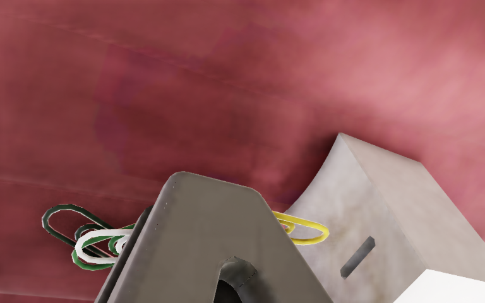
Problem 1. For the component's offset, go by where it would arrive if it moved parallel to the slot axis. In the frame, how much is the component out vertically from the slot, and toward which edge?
2.0 mm, toward the top edge
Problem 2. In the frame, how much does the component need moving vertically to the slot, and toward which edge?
2.0 mm, toward the bottom edge
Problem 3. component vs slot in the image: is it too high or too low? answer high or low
high
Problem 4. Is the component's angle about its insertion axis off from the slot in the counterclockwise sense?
No.
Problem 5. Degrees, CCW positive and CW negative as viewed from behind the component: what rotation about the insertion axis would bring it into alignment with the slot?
23°
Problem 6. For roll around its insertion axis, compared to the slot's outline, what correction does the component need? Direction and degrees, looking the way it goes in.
Counterclockwise 23°
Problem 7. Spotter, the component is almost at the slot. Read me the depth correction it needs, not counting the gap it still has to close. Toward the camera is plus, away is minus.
+6.4 mm
